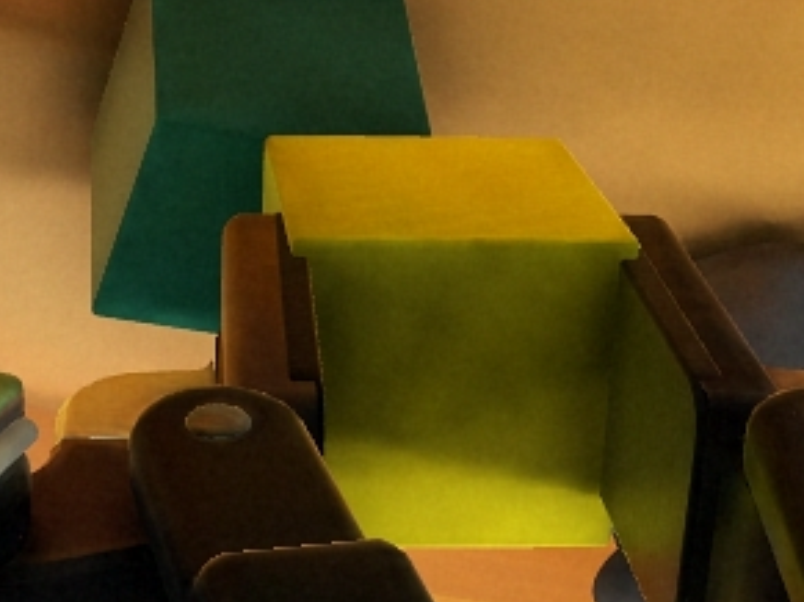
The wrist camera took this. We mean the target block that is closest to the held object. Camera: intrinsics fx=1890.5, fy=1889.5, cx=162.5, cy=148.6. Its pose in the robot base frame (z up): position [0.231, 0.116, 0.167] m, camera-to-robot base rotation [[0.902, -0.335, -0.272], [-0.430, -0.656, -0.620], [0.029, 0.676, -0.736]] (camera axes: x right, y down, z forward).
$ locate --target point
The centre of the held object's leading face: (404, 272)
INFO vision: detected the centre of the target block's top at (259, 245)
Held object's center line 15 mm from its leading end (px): (429, 332)
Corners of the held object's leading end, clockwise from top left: (264, 133), (561, 135), (538, 405), (255, 404)
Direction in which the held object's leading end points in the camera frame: [-0.03, -0.30, 0.95]
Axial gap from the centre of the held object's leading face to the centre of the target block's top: 8 mm
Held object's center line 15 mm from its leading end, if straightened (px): (424, 389)
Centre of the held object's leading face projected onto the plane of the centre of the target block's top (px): (395, 219)

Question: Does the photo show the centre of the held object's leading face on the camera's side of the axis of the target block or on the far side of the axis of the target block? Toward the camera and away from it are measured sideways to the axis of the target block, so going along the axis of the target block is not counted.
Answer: Camera's side

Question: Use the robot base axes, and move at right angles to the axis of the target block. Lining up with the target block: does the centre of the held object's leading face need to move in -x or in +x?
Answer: -x

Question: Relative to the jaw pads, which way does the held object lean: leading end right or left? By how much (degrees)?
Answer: 0°

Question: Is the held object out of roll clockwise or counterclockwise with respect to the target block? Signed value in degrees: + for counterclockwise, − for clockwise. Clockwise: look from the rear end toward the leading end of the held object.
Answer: 13

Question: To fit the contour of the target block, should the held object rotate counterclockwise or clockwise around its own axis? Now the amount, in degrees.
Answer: 13° clockwise

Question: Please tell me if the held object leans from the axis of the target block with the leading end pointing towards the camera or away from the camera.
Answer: Away

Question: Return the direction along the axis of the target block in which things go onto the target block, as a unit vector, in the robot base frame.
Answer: [0.00, 0.00, -1.00]

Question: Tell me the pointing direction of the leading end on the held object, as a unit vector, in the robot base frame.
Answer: [-0.18, -0.38, -0.91]
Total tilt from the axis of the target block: 25°
